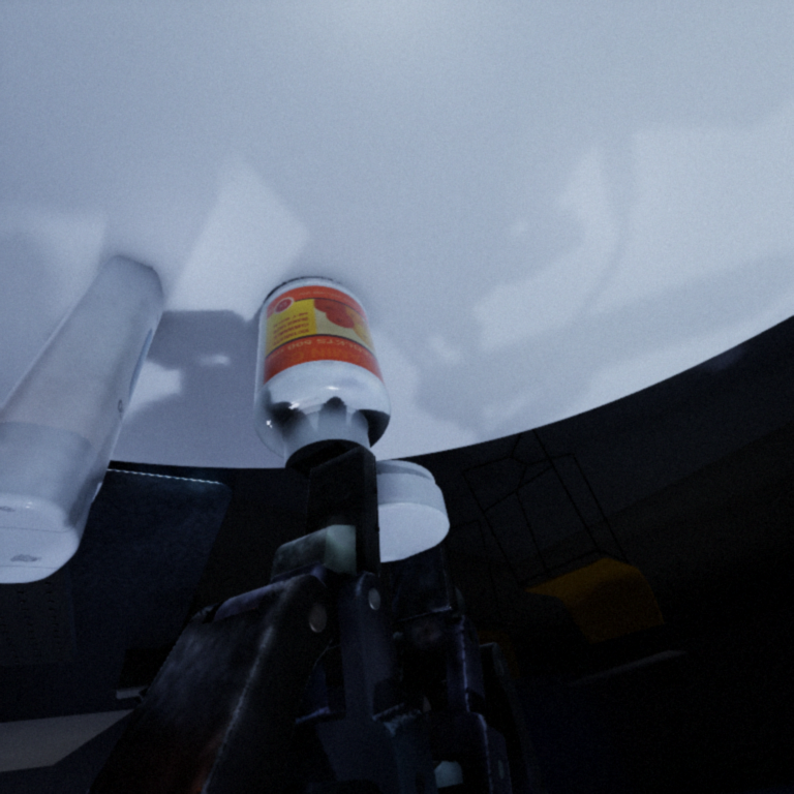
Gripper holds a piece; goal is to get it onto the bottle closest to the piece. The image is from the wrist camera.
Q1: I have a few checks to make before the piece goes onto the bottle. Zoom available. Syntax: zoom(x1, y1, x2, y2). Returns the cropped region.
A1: zoom(210, 270, 550, 610)
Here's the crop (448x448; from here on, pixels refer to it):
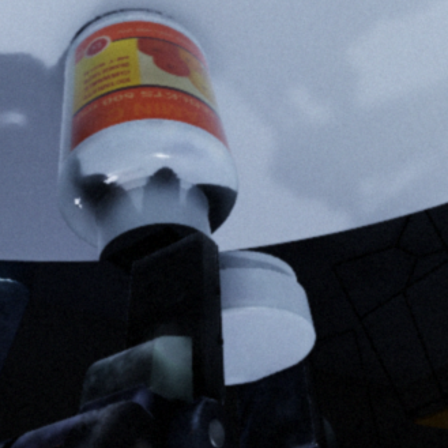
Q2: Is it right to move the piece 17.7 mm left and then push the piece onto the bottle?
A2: Not yet. Swing the piece's rear end 5° right, pivoting on its leading end. Then make that move, and slide it straight on.
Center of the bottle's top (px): (157, 259)
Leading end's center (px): (229, 292)
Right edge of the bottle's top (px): (214, 249)
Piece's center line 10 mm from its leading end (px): (233, 326)
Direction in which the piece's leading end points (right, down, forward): [-0.13, -0.70, 0.71]
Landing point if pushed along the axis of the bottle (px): (219, 247)
